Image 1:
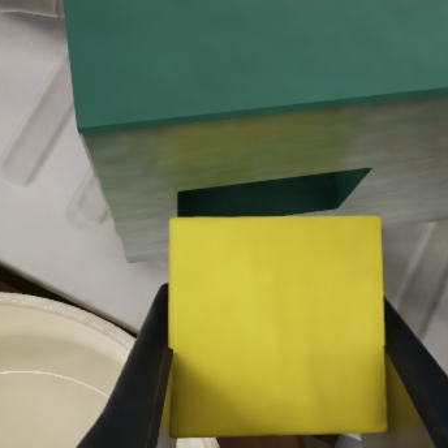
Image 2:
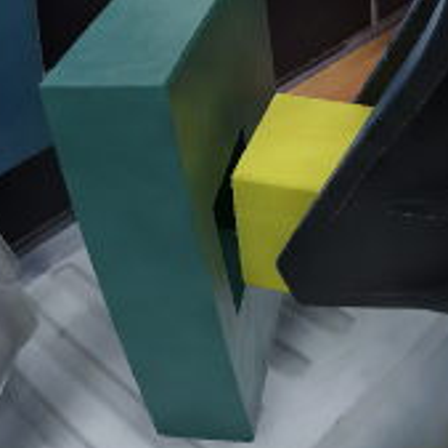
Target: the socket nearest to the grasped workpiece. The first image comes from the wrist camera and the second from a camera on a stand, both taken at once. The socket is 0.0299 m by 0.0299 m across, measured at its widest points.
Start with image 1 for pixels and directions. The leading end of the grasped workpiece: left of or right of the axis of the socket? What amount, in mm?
0 mm
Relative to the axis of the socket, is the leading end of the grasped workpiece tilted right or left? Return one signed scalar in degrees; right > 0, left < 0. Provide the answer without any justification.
8
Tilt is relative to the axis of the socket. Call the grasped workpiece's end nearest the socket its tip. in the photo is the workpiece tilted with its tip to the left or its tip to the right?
right
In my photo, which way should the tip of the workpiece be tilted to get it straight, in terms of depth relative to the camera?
Away from the camera
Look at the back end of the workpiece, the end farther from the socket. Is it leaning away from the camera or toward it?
Away
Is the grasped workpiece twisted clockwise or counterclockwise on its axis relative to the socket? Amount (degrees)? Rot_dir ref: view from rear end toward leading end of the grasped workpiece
counterclockwise, 3°
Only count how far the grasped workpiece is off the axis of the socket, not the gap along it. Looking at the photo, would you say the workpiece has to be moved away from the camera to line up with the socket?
Yes
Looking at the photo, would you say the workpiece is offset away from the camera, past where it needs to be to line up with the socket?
No
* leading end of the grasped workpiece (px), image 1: (269, 226)
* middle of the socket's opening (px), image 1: (266, 201)
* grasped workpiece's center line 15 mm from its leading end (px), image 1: (271, 325)
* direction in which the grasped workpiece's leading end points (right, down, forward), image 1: [-0.02, -0.99, 0.15]
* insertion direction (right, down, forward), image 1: [-0.16, -0.96, 0.22]
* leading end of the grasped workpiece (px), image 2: (258, 187)
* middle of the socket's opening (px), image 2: (239, 220)
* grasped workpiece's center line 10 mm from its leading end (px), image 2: (304, 195)
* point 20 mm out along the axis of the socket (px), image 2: (328, 221)
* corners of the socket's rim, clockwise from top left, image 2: (242, 125), (260, 230), (237, 317), (212, 207)
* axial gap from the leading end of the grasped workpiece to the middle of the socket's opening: 6 mm
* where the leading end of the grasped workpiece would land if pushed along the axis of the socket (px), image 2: (230, 187)
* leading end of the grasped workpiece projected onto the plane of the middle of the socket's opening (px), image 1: (263, 188)
